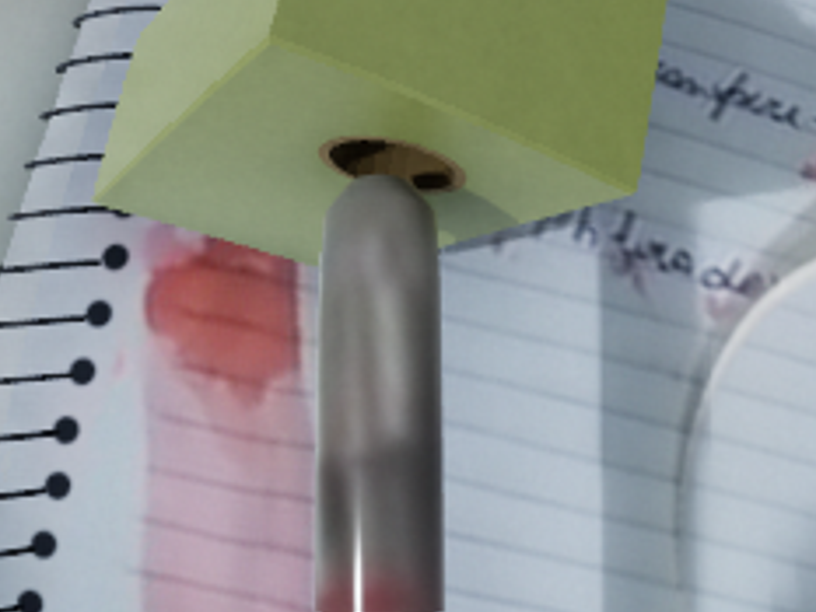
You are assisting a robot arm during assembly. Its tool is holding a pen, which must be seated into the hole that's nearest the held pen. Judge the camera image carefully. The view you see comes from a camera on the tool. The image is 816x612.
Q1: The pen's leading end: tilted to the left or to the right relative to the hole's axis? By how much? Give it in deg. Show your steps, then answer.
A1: Leading end at (380, 179)
30 mm back along its center line: (379, 494)
If it were straight, that would be at (315, 488)
The difference has a component of 64.5 px to the right
At about 11.04 px/mm, that's 64.5 / 11.04 = 5.8 mm
Its rear end leans asin(5.8 / 30) = 11° that way, so its leading end points to the left
Final answer: Left, 11°
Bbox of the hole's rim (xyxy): [328, 140, 456, 190]
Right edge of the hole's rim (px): (455, 180)
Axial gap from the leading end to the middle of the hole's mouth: 1.6 mm
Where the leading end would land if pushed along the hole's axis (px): (383, 164)
